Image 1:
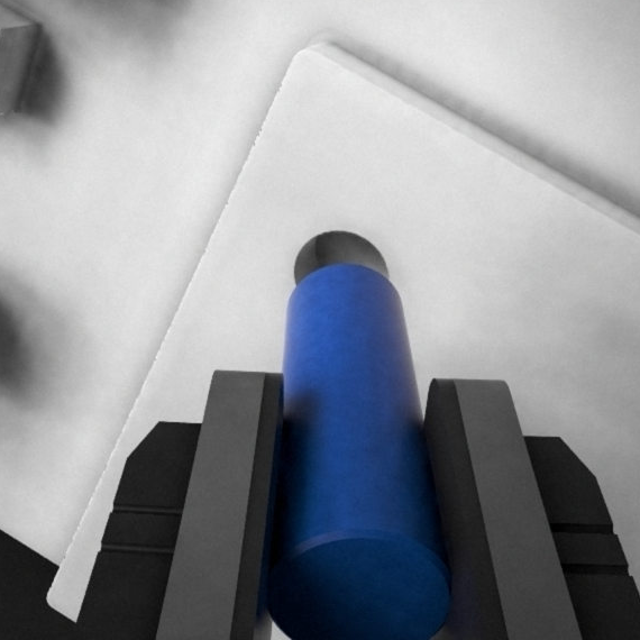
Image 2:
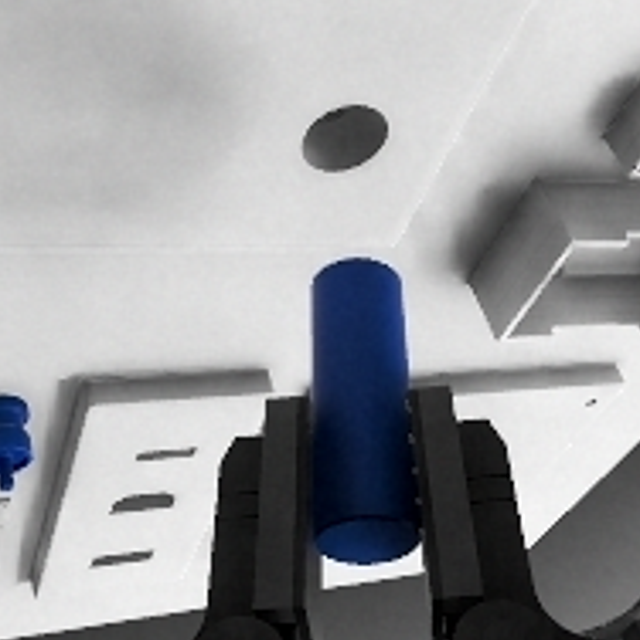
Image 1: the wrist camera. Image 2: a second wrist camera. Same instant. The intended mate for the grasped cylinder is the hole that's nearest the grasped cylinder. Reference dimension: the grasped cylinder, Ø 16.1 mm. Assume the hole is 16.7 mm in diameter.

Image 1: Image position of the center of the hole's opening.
(340, 277)
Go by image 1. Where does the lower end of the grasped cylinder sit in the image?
(344, 314)
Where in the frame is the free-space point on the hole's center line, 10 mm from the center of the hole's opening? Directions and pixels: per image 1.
(326, 299)
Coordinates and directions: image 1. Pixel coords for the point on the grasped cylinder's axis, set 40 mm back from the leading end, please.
(355, 523)
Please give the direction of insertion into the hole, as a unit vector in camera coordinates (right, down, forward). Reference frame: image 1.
[0.30, -0.40, 0.87]
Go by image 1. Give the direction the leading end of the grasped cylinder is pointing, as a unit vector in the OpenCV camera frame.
[0.04, -0.50, 0.87]
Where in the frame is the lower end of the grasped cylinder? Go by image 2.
(356, 285)
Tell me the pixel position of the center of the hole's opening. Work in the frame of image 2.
(344, 140)
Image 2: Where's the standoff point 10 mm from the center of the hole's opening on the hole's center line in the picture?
(361, 178)
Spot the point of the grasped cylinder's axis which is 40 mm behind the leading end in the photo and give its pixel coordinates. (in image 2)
(365, 487)
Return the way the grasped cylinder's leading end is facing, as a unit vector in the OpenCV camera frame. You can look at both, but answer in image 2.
[-0.02, -0.78, 0.63]
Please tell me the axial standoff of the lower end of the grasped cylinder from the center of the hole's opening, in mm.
28.2 mm
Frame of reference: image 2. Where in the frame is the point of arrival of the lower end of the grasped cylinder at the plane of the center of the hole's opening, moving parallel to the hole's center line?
(312, 172)
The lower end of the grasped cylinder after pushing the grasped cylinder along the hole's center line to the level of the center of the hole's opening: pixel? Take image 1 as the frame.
(383, 248)
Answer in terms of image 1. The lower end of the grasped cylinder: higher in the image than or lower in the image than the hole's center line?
Higher
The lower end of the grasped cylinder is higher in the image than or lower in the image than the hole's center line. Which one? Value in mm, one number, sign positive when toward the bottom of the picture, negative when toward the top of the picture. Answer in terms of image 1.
-6.2
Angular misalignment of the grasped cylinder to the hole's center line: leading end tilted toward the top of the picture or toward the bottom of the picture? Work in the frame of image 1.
Up
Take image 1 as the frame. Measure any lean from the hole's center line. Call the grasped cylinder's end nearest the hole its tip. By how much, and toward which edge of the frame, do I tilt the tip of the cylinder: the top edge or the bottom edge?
5° toward the bottom edge
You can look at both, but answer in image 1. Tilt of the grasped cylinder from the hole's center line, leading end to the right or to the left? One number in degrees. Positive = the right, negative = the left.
-15
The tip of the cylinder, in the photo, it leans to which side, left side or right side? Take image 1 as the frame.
left
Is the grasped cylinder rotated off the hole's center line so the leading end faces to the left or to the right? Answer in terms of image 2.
Right
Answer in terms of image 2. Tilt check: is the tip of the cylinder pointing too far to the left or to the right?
right
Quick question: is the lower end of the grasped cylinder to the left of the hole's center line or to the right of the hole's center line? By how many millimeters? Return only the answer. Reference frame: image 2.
Left, 8.0 mm
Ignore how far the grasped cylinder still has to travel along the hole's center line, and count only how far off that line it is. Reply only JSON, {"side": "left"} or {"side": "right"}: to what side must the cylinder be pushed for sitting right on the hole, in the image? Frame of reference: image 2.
{"side": "right"}
